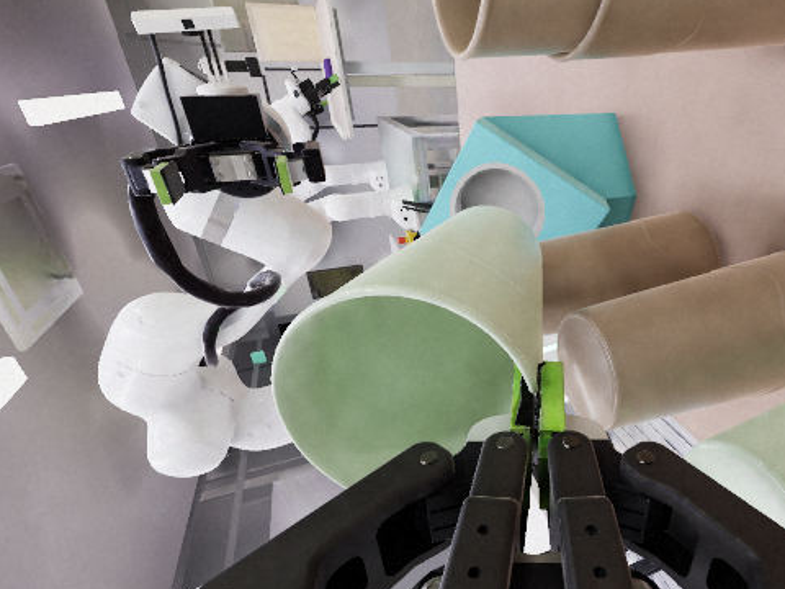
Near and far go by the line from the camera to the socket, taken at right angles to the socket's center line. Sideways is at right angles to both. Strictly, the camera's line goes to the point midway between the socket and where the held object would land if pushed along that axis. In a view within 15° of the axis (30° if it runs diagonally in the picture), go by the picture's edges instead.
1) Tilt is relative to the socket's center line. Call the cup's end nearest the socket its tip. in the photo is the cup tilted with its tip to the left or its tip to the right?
right
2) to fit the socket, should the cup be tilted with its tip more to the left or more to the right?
left
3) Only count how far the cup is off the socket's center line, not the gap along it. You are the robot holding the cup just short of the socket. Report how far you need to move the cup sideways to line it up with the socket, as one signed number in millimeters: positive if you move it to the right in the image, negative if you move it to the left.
-5.2 mm
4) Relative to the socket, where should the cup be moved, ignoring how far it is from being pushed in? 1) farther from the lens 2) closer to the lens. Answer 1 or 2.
1
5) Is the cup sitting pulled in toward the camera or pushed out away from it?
Pulled in toward the camera, 4.0 mm.
